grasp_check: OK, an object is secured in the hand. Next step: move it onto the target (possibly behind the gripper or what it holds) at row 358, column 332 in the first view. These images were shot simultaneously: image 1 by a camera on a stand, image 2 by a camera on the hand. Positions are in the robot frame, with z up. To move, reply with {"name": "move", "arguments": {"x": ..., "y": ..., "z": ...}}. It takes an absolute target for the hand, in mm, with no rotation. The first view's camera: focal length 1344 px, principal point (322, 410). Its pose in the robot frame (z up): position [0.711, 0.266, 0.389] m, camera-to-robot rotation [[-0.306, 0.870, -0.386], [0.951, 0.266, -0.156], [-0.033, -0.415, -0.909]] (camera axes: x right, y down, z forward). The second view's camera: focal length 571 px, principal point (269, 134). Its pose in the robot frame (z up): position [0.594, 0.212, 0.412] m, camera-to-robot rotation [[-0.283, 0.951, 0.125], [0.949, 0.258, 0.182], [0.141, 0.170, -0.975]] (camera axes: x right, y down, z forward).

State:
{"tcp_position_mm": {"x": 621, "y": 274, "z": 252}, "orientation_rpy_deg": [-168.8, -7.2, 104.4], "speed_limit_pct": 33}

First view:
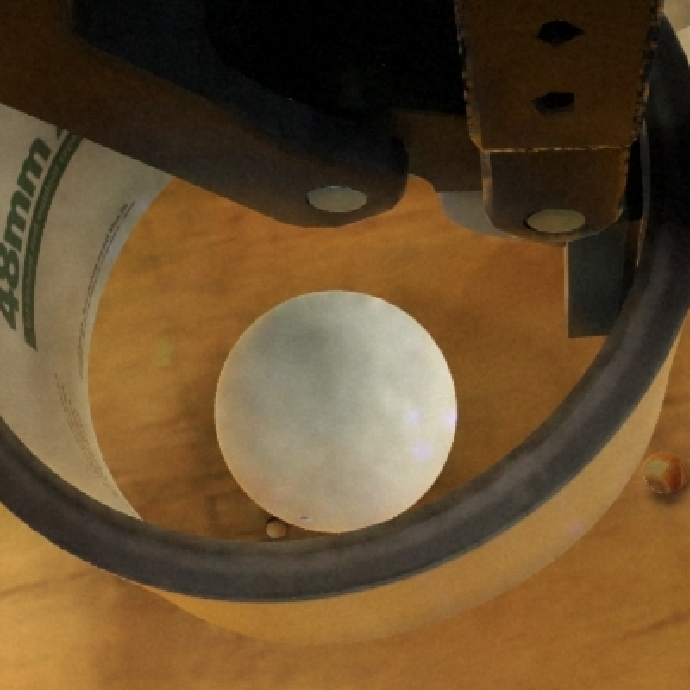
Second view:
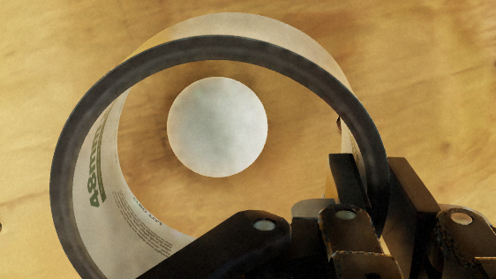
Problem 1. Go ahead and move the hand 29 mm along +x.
{"name": "move", "arguments": {"x": 650, "y": 274, "z": 252}}
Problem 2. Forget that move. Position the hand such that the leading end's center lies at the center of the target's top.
{"name": "move", "arguments": {"x": 621, "y": 272, "z": 242}}
